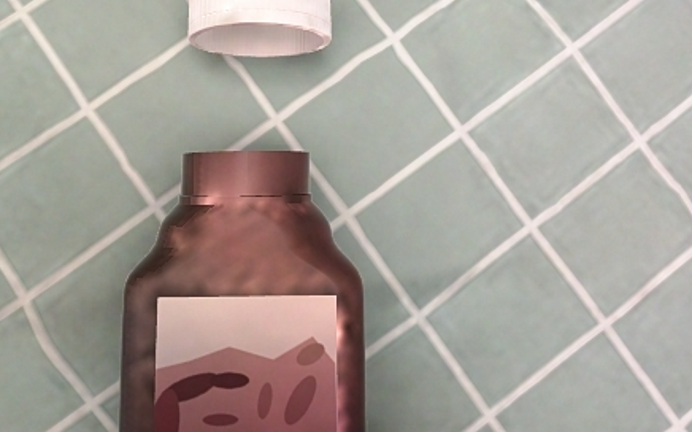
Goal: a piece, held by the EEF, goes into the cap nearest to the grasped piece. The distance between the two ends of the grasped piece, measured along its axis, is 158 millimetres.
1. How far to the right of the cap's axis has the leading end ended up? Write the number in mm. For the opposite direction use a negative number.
-3.6
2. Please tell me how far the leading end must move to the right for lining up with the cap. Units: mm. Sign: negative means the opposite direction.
3.6
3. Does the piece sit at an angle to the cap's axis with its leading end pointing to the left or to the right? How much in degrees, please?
1 deg left
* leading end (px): (246, 153)
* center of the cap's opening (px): (259, 42)
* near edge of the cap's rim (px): (260, 24)
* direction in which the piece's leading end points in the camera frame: [-0.01, -0.99, 0.12]
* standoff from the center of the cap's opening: 31.8 mm
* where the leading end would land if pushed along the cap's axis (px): (247, 44)
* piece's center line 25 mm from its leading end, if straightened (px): (245, 242)
